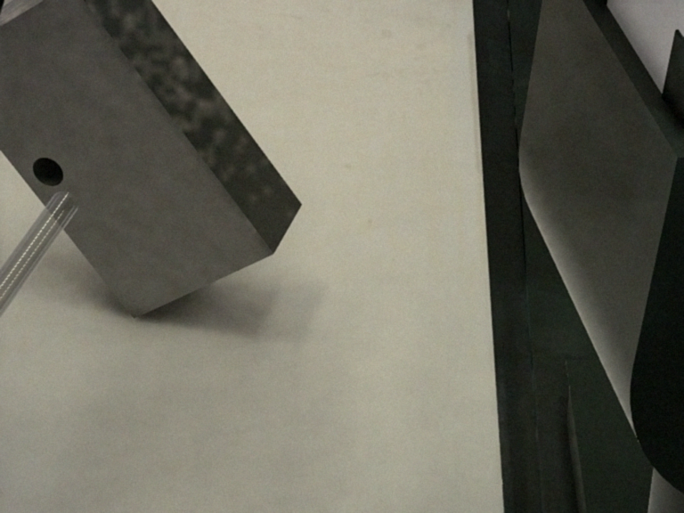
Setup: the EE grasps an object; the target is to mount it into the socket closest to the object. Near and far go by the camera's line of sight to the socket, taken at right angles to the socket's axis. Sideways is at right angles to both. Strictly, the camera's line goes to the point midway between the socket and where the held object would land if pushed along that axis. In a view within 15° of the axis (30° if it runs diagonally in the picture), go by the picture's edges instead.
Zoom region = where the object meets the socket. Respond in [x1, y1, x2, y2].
[0, 130, 150, 280]
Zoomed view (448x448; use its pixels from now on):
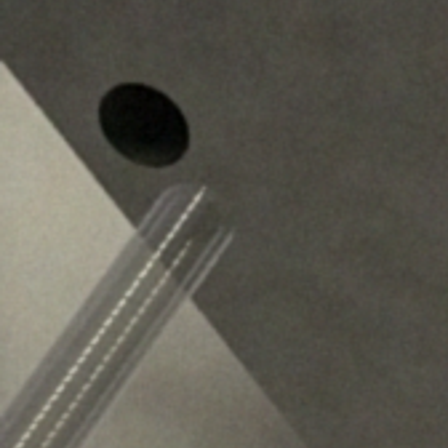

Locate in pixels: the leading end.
[195, 217]

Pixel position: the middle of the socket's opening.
[144, 125]

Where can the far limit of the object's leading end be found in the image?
[176, 242]

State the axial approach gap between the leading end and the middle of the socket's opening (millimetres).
7.8 mm

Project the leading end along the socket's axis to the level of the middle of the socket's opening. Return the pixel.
[233, 167]
